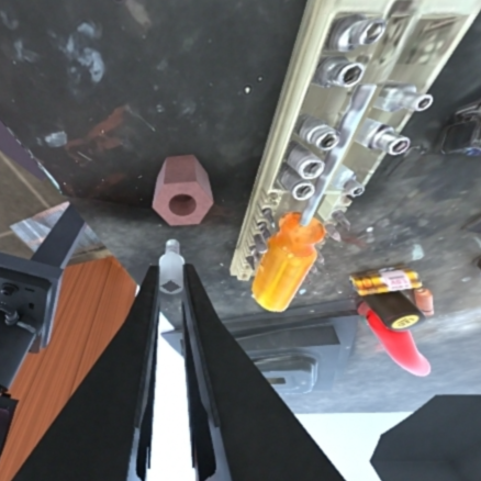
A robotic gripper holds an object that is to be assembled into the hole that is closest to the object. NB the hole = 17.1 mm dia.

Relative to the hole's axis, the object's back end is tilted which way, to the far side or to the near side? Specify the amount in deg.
near side, 1°

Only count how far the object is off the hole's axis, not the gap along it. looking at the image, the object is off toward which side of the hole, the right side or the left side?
the left side

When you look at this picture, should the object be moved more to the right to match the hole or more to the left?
right

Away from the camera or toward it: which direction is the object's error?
Away from the camera.

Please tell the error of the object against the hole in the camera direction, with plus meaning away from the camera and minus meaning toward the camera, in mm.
+6 mm

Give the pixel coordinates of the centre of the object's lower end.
[172, 243]

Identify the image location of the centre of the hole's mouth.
[182, 205]

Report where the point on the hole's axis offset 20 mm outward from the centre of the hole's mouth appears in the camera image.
[182, 228]

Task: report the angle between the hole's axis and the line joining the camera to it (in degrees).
38°

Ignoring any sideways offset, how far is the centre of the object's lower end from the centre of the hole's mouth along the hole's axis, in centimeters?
2.5 cm

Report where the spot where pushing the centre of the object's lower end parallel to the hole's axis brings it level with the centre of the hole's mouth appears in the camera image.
[173, 213]

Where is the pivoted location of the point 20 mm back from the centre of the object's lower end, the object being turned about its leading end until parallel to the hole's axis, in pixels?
[171, 277]

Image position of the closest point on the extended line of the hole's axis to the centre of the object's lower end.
[183, 235]
